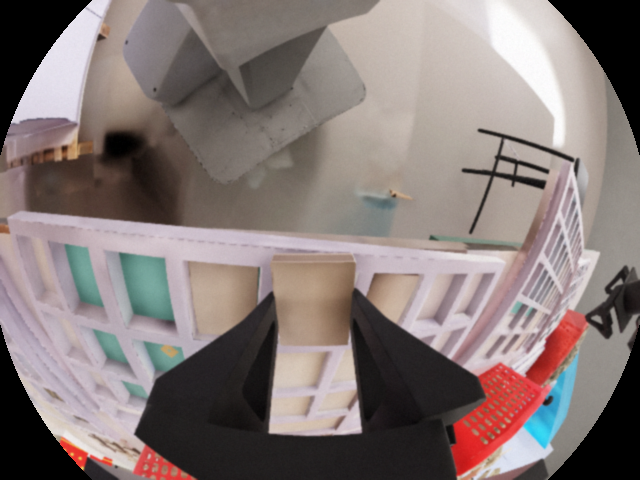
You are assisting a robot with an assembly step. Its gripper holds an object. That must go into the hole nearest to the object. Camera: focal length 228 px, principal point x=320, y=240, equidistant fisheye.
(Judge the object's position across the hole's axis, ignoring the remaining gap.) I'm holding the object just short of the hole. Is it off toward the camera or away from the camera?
It's off toward the camera.

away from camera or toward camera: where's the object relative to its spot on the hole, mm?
toward camera, 16.0 mm

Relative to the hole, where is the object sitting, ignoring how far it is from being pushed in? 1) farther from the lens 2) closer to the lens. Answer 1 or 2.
2

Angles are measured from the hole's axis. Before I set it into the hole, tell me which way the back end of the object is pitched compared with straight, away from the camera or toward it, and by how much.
Toward the camera by 5.7°

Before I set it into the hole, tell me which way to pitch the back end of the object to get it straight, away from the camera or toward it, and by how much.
Away from the camera by 5.7°

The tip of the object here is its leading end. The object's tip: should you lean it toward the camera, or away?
toward

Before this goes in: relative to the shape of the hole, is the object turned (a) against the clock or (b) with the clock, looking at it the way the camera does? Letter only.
a

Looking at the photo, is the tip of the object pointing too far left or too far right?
It's pointing too far right.

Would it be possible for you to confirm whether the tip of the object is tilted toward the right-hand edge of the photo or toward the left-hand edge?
It is tilted toward the right-hand edge.
